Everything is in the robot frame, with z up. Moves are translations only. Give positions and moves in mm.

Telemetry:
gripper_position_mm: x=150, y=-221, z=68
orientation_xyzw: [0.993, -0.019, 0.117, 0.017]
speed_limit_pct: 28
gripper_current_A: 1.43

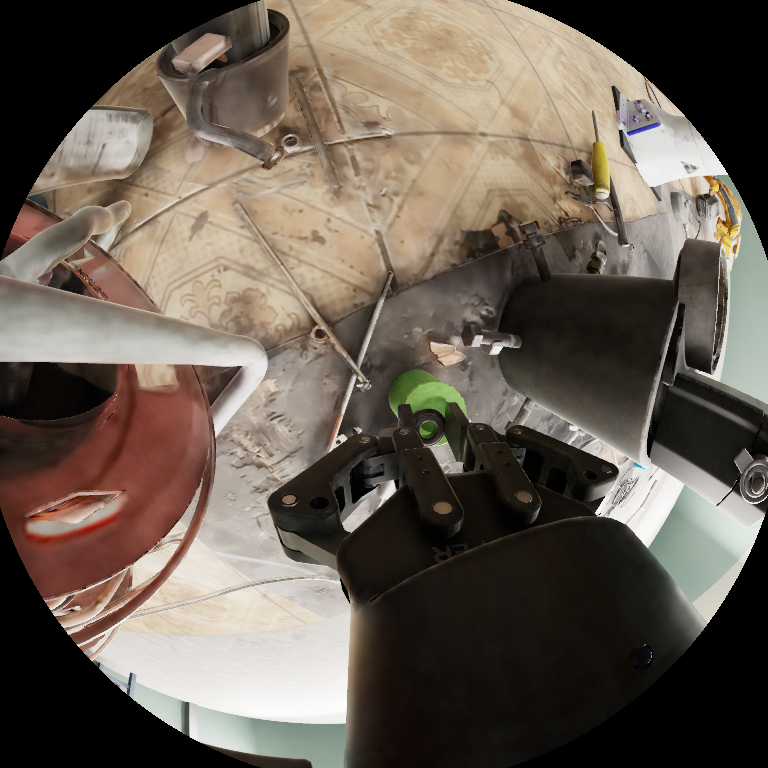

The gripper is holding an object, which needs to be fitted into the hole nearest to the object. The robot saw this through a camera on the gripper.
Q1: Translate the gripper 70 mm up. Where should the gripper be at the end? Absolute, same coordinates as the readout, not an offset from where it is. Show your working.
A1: Now at x=150, y=-221, z=68
Move by x=0, y=0, z=70
x: 150 + 0 = 150
y: -221 + 0 = -221
z: 68 + 70 = 138
Answer: x=150, y=-221, z=138
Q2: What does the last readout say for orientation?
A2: [0.993, -0.019, 0.117, 0.017]
